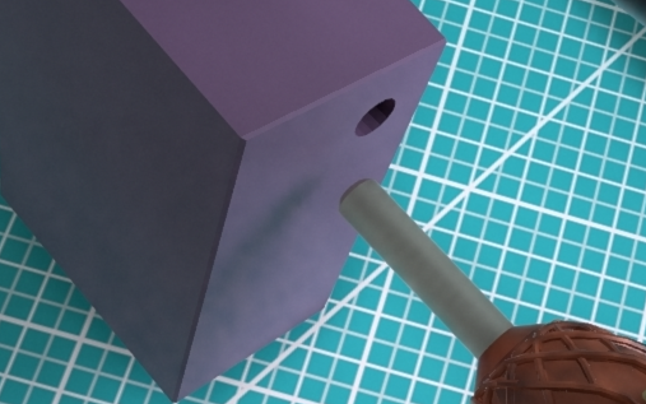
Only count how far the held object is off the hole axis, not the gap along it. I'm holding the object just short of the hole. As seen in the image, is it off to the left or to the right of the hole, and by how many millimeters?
To the left, 9.0 mm

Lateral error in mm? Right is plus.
-9.0 mm

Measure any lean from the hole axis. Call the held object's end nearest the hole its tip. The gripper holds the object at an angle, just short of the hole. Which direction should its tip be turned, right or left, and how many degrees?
Right, 2 degrees

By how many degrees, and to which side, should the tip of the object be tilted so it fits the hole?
2° to the right
